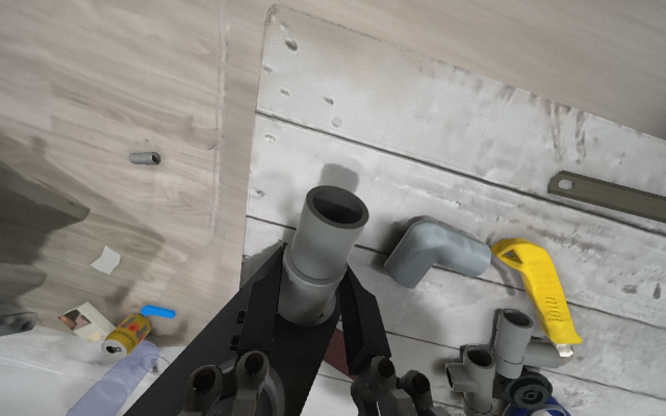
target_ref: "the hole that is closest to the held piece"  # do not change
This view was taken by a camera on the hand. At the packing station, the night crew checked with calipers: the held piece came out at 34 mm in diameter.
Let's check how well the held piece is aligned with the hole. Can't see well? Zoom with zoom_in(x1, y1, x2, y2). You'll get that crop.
zoom_in(200, 120, 460, 380)
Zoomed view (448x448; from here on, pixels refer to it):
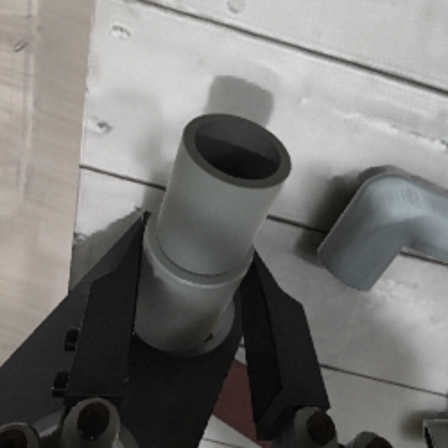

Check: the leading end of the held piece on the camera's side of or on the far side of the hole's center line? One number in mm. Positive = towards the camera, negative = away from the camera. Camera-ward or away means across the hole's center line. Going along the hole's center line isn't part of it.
6

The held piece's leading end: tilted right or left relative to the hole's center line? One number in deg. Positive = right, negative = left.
-2

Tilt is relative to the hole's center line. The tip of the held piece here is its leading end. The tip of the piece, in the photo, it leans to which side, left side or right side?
left

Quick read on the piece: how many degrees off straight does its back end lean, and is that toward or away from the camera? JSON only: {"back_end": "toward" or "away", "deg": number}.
{"back_end": "toward", "deg": 2}
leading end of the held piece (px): (173, 304)
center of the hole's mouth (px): (183, 302)
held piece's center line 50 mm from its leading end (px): (209, 217)
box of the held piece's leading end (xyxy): [126, 264, 217, 352]
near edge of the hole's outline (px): (169, 344)
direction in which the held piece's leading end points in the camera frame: [-0.30, 0.74, 0.60]
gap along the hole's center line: 5 mm
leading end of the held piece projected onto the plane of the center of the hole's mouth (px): (170, 312)
